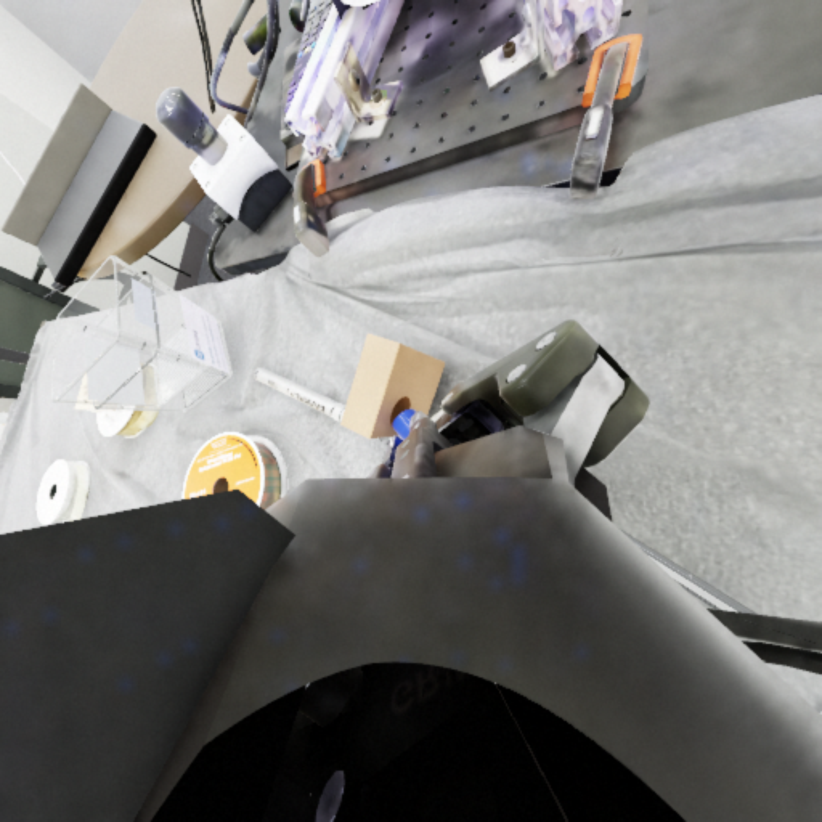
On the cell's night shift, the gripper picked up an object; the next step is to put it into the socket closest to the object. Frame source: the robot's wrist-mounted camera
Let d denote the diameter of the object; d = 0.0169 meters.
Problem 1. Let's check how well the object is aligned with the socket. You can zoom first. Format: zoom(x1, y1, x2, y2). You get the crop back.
zoom(340, 330, 510, 500)
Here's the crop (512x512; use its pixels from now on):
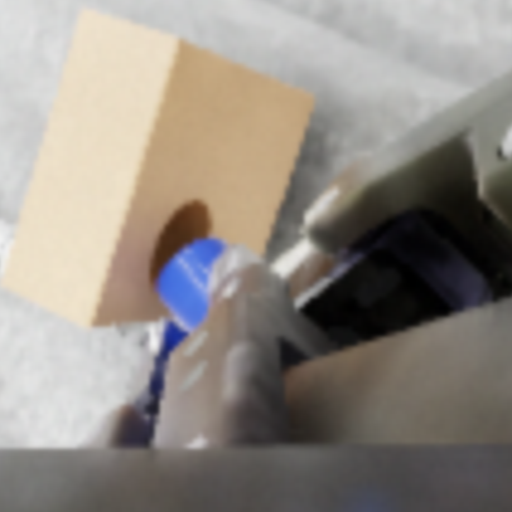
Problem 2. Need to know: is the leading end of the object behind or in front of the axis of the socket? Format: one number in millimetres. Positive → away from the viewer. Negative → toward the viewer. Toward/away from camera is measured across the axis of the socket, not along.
-2.7
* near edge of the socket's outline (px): (158, 238)
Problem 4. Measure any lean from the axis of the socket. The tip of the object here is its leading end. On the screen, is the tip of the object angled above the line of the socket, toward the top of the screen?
Yes
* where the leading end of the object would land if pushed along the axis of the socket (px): (170, 259)
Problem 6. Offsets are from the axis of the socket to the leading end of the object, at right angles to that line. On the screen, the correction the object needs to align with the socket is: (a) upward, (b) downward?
(a) upward
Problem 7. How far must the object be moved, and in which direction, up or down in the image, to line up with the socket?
2.7 mm up
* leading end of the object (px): (192, 269)
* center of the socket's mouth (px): (181, 249)
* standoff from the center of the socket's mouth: 5.5 mm
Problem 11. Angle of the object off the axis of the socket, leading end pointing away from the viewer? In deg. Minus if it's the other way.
5
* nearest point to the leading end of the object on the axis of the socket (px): (203, 259)
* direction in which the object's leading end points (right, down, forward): [-0.56, -0.66, 0.50]
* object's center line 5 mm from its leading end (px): (206, 286)
